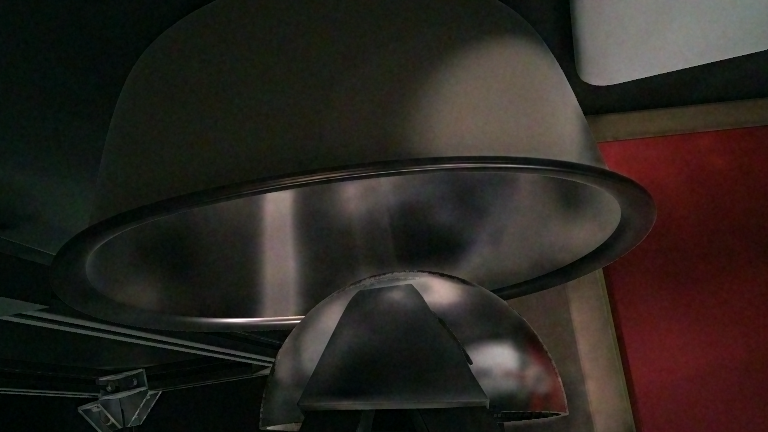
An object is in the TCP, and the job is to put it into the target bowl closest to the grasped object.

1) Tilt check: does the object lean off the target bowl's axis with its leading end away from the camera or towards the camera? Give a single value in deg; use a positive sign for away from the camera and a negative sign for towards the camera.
1
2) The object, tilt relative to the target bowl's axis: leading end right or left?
Right
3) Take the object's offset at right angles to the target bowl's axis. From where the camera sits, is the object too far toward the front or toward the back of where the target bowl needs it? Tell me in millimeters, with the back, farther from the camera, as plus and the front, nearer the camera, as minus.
-5 mm
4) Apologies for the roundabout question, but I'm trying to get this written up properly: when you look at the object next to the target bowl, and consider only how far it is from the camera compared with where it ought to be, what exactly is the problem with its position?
It's too close to the camera
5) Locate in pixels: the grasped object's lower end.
(405, 278)
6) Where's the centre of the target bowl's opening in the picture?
(362, 272)
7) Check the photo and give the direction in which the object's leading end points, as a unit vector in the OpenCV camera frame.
[-0.04, -0.95, 0.32]
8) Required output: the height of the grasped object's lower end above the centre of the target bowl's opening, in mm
4
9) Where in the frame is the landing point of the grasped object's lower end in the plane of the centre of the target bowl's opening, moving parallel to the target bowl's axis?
(403, 261)
